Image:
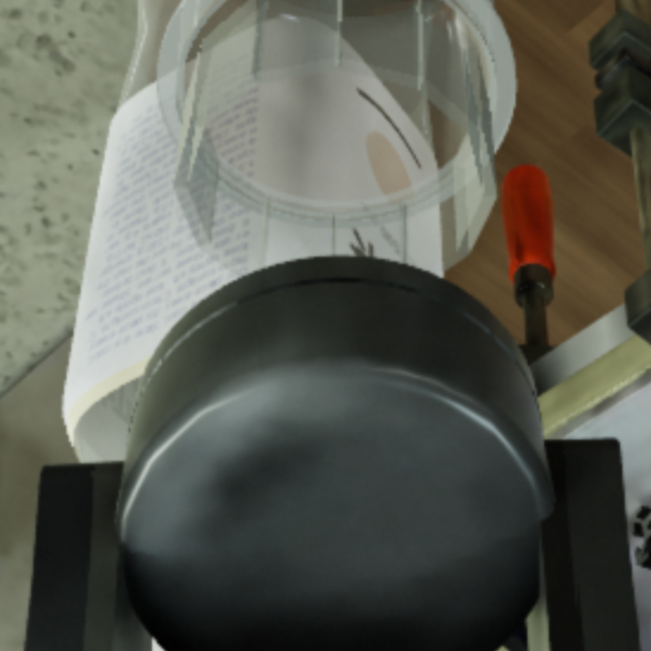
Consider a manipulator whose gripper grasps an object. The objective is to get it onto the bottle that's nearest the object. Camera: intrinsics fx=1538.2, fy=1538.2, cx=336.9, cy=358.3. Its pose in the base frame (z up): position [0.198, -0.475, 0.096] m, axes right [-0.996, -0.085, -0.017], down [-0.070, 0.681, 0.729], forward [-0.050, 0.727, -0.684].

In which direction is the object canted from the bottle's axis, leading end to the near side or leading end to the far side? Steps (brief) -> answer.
Leading end at x=335, y=432
10 mm back along its center line: x=333, y=495
If it were straight, that would be at x=333, y=517
The difference has a component of 18.5 px to the near side
At about 6.89 px/mm, that's 18.5 / 6.89 = 2.7 mm
Its tail end leans asin(2.7 / 10) = 16° that way, so its leading end points to the far side
Answer: Far side
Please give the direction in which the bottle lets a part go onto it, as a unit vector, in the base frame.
[0.00, 0.00, -1.00]
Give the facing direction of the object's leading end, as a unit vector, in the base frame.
[-0.02, 0.27, -0.96]
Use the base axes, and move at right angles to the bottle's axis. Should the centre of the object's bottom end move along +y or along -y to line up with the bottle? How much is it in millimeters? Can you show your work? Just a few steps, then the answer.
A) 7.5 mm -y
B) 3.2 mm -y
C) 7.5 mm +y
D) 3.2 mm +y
Move right ≈ -0.5 mm, along [-1.00, -0.07, 0.00]
Move to the far side ≈ -7.5 mm, along [-0.07, 1.00, 0.00]
y: -0.5 × -0.07 + -7.5 × 1.0 = -7.5 mm
Answer: A
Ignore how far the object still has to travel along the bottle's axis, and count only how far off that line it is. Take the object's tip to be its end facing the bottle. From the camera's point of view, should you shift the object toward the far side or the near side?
The near side
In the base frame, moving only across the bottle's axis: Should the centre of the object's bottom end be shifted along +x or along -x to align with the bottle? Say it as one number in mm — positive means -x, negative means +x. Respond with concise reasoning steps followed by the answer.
Move right ≈ -0.5 mm, along [-1.00, -0.07, 0.00]
Move to the far side ≈ -7.5 mm, along [-0.07, 1.00, 0.00]
x: -0.5 × -1.0 + -7.5 × -0.07 = 1.0 mm
Answer: -1.0
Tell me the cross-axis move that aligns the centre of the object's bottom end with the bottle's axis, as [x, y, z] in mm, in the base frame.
[1.0, -7.5, 0.0]
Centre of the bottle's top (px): x=335, y=192
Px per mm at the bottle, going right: 9.8
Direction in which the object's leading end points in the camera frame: [0.01, -0.52, 0.85]
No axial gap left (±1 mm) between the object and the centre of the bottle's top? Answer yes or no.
No
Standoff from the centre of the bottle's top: 25.8 mm
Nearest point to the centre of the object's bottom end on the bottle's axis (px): x=330, y=378
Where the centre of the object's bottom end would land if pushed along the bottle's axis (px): x=339, y=246
